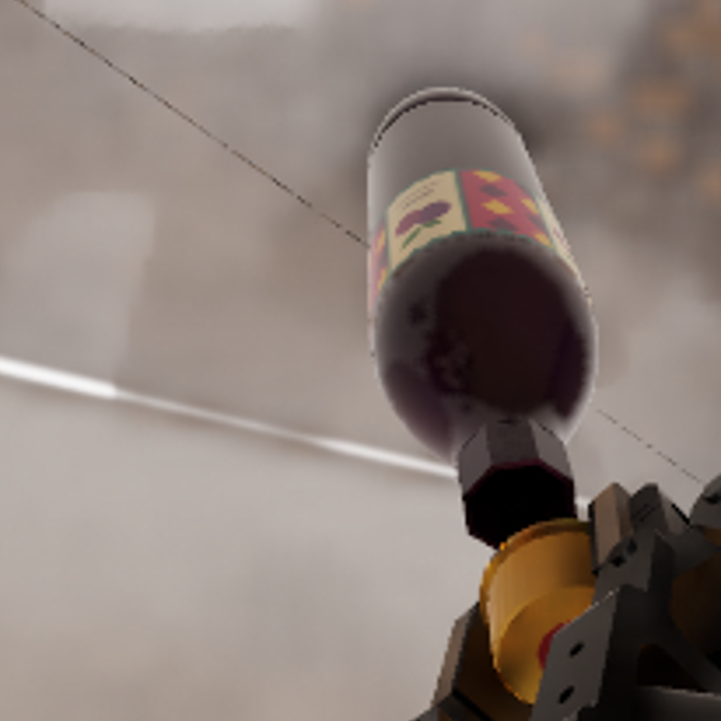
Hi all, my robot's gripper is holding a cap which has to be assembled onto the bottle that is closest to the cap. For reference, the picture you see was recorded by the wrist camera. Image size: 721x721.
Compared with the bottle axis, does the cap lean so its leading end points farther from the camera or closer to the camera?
farther

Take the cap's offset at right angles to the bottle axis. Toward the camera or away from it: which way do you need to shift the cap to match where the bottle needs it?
Toward

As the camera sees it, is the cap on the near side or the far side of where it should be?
the far side

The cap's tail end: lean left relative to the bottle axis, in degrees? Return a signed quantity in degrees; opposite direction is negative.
0
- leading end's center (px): (562, 592)
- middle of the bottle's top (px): (520, 508)
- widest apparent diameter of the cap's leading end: 166 px
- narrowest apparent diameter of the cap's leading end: 138 px
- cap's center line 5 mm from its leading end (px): (565, 606)
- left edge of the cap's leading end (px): (480, 610)
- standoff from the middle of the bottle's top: 26 mm
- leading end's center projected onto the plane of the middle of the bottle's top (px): (543, 512)
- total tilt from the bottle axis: 9°
